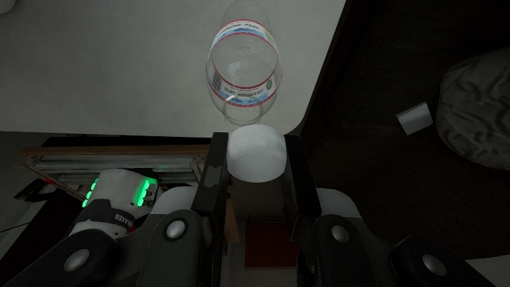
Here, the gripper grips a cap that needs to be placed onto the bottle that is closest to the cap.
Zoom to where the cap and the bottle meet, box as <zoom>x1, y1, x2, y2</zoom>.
<zoom>180, 40, 320, 180</zoom>
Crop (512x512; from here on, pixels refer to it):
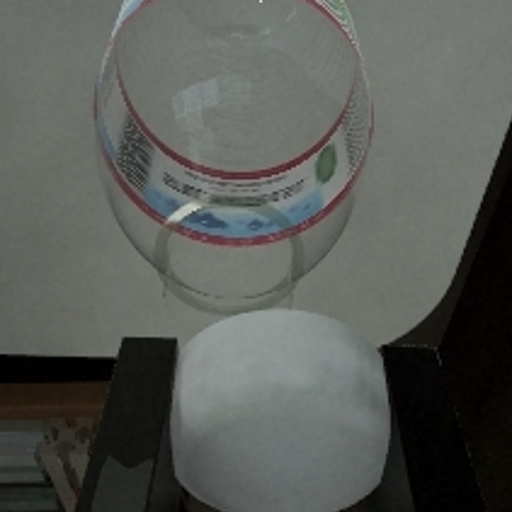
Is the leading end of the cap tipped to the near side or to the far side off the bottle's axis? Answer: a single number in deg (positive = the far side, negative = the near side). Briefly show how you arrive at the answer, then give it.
Leading end at (279, 390)
10 mm back along its center line: (279, 451)
If it were straight, that would be at (281, 454)
The difference has a component of 2.7 px to the near side
At about 4.7 px/mm, that's 2.7 / 4.7 = 0.6 mm
Its back end leans asin(0.6 / 10) = 3° that way, so its leading end points to the far side
Answer: 3
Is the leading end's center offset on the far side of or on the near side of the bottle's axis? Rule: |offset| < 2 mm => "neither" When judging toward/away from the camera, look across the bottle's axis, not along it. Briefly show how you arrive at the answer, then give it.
Leading end at (279, 390), bottle at (228, 299)
Gap along the axis ≈ 29.9 mm
Pushed straight on, it lands at (275, 247)
Its miss has a component of 52.5 px to the near side
Scale that way ≈ 4.62 px/mm
Offset = 52.5 / 4.62 = 11.4 mm
Answer: near side
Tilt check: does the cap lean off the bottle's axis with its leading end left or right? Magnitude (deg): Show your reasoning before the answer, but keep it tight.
Leading end at (279, 390)
10 mm back along its center line: (279, 451)
If it were straight, that would be at (281, 454)
The difference has a component of 2.5 px left
At about 8.32 px/mm, that's 2.5 / 8.32 = 0.3 mm
Its back end leans asin(0.3 / 10) = 2° that way, so its leading end points right
Answer: right, 2 degrees
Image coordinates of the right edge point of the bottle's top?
(292, 300)
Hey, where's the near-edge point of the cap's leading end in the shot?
(284, 306)
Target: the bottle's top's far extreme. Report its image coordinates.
(229, 344)
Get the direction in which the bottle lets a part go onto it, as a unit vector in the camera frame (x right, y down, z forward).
[-0.02, -0.76, 0.65]
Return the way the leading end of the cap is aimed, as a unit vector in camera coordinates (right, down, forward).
[0.01, -0.72, 0.69]
